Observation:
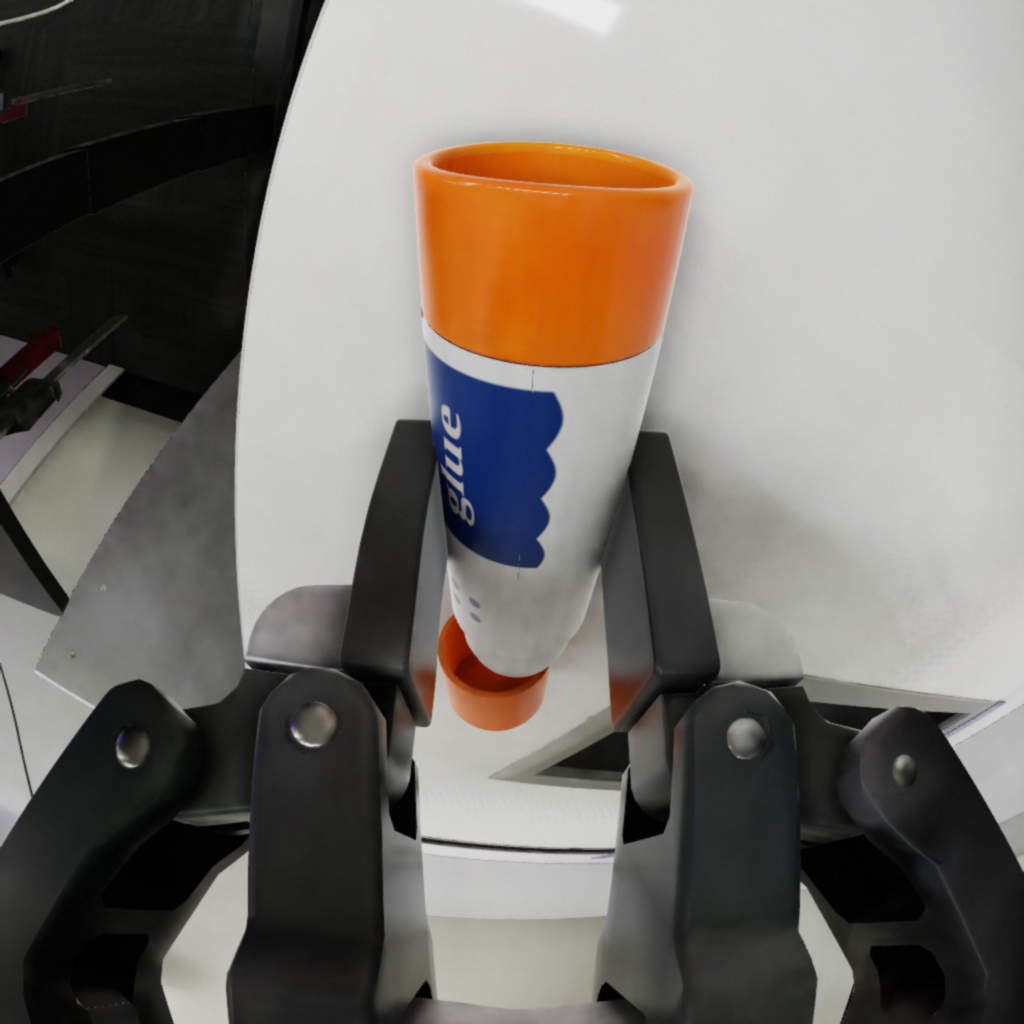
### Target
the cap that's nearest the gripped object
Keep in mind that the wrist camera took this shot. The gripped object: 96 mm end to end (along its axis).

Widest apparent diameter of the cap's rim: 104 px
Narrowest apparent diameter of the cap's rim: 89 px
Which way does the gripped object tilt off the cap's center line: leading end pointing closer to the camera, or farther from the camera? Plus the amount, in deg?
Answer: Farther, 4.0 degrees
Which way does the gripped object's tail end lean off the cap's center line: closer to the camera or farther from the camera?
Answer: Closer
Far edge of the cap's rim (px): (496, 602)
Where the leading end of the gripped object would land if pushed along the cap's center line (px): (515, 644)
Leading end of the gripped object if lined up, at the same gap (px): (494, 635)
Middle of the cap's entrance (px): (495, 645)
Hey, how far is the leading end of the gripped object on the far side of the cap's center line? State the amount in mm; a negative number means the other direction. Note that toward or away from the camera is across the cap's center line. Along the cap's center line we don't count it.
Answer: 0.3
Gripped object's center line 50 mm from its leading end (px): (529, 482)
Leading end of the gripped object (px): (516, 634)
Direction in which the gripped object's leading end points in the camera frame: [-0.03, 0.65, 0.76]
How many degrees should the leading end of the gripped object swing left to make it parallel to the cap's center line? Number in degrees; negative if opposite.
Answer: -0.9
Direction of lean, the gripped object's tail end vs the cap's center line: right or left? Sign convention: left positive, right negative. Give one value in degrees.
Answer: -0.9
